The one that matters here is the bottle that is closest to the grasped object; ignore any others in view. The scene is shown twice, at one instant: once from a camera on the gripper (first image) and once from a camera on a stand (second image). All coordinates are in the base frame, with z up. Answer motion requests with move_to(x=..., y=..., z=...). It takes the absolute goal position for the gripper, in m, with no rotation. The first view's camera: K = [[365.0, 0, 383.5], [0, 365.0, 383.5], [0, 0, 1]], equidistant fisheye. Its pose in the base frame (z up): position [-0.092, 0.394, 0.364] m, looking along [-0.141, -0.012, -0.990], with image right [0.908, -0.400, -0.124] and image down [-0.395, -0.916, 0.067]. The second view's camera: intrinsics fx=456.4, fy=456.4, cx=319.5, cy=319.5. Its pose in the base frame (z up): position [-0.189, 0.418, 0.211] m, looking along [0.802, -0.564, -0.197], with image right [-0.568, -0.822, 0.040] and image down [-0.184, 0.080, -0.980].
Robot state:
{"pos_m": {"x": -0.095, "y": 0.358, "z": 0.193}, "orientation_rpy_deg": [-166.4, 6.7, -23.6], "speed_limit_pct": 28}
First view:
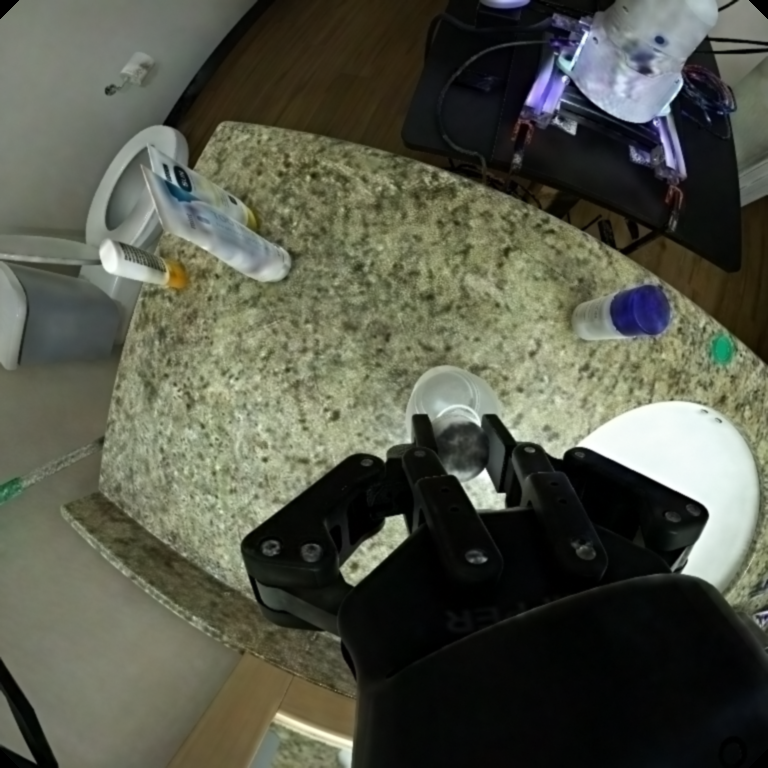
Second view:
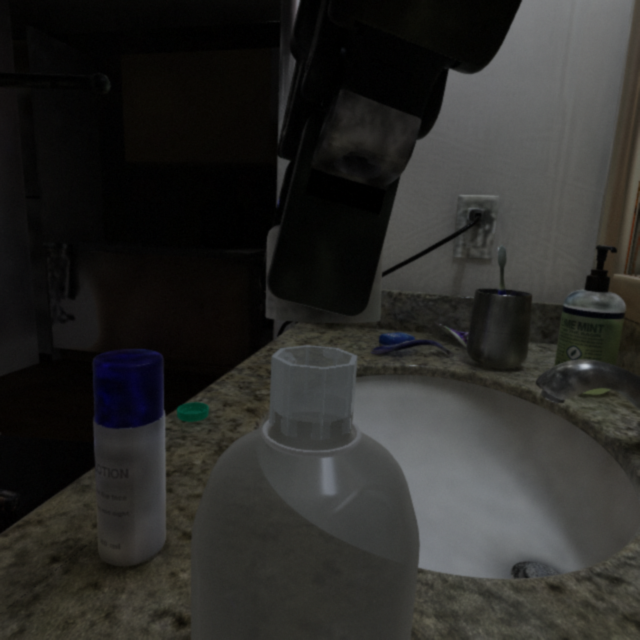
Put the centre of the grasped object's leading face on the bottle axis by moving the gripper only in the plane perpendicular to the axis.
move_to(x=-0.090, y=0.356, z=0.193)
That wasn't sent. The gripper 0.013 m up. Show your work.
Now at {"x": -0.095, "y": 0.358, "z": 0.193}
Move by {"x": 0.000, "y": 0.000, "z": 0.013}
x: -0.095 + 0.000 = -0.095
y: 0.358 + 0.000 = 0.358
z: 0.193 + 0.013 = 0.206
=> move_to(x=-0.095, y=0.358, z=0.206)
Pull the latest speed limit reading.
28%
